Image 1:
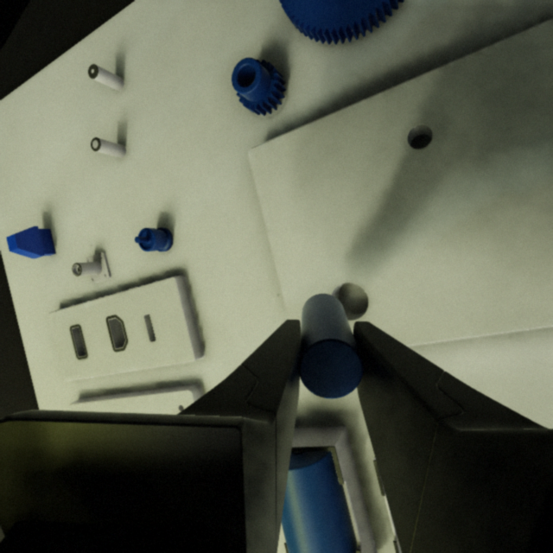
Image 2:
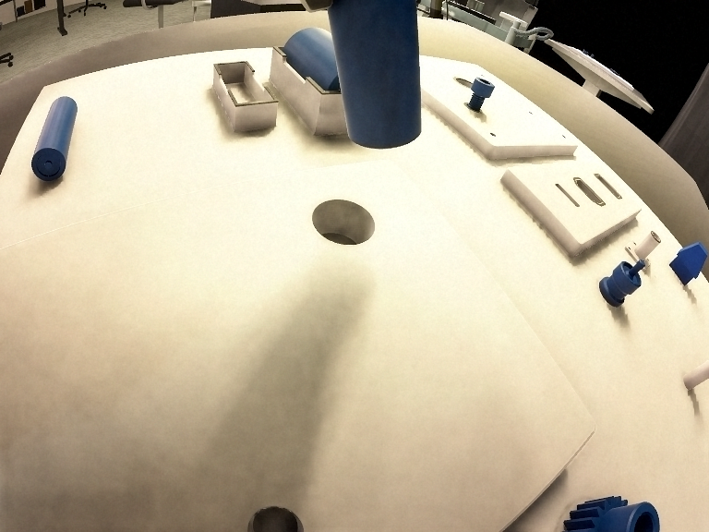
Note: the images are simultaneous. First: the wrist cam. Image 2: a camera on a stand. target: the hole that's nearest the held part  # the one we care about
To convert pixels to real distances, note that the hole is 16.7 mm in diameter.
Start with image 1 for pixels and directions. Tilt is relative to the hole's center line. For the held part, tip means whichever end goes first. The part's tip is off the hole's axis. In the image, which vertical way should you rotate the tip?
Down
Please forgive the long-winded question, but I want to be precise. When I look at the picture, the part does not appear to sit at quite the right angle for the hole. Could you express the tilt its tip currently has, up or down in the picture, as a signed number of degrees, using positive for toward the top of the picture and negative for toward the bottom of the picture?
+5°
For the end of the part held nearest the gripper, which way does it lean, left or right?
right
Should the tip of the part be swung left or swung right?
It should be swung right.
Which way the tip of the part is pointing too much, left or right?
It points too much to the left.
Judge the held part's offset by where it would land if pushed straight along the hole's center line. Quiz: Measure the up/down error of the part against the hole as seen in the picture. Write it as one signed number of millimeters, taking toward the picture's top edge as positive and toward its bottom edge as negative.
-0.7 mm
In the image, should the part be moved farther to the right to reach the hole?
Yes
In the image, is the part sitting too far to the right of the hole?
No
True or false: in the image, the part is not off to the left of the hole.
False
